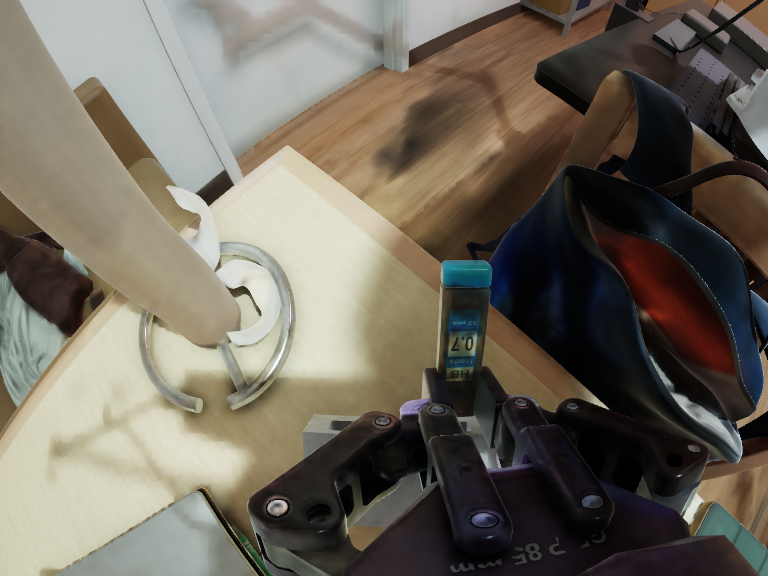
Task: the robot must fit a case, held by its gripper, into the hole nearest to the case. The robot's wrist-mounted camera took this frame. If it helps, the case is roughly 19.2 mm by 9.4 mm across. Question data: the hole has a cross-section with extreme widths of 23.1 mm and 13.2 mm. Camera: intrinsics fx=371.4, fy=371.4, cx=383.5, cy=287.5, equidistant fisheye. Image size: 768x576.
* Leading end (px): (453, 412)
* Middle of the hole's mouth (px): (446, 426)
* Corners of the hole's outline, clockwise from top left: (421, 422), (466, 421), (472, 431), (423, 432)
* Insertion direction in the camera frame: [-0.01, 1.00, 0.01]
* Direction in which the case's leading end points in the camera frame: [0.02, 0.93, 0.38]
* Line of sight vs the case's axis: 49°
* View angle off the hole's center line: 68°
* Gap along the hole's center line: 7.6 mm
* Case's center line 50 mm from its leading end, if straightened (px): (457, 307)
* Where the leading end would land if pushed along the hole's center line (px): (452, 426)
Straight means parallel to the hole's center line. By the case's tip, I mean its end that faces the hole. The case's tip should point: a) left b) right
b
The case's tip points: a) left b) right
a
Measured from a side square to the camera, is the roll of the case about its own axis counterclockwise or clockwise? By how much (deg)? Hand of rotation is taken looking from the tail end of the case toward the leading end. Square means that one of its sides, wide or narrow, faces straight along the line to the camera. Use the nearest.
Counterclockwise, 12°
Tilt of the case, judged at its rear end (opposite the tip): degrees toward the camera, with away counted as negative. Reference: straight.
21°
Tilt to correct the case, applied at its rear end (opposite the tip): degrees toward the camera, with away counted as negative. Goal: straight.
-21°
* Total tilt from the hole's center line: 22°
